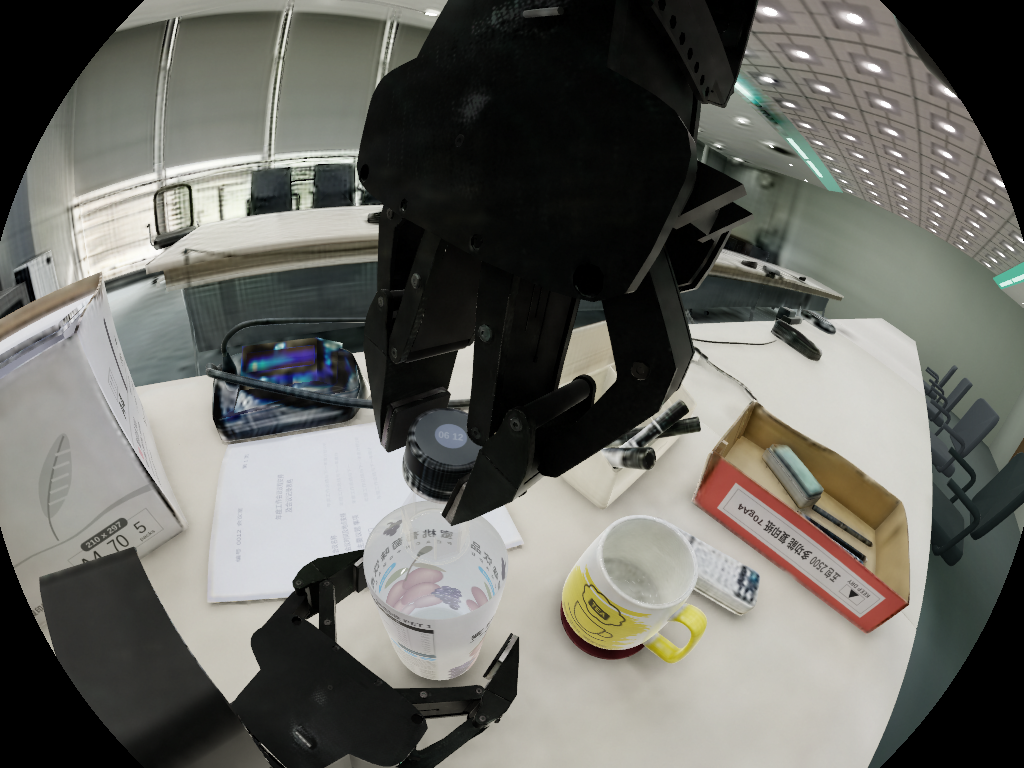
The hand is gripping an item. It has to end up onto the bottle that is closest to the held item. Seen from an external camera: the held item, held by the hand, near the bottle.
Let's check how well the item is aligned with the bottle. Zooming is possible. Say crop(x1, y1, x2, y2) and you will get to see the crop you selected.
crop(380, 390, 560, 570)
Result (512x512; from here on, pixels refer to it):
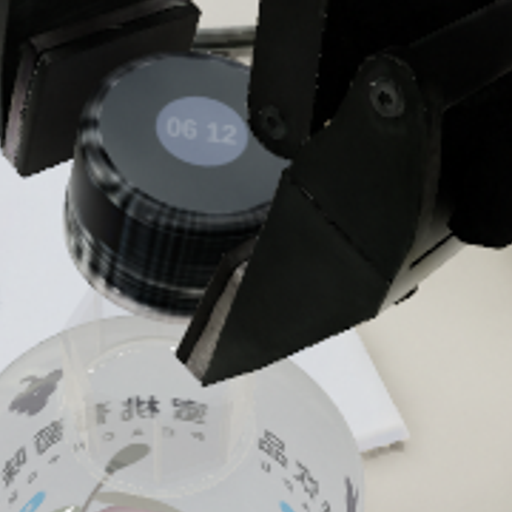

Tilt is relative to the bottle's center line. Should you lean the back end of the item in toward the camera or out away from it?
away

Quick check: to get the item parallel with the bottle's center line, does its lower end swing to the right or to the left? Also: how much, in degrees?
right, 6°

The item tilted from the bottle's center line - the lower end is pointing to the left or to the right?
left

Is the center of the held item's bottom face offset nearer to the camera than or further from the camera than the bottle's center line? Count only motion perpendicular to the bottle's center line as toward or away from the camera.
further
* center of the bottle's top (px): (159, 339)
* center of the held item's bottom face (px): (178, 229)

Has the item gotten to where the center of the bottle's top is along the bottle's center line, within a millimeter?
no
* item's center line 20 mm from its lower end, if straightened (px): (183, 120)

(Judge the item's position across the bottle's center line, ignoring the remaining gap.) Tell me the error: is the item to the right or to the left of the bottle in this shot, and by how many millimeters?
To the right, 2.3 millimeters
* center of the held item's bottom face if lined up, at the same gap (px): (159, 310)
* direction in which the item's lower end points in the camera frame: [-0.27, 0.76, 0.59]
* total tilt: 8°
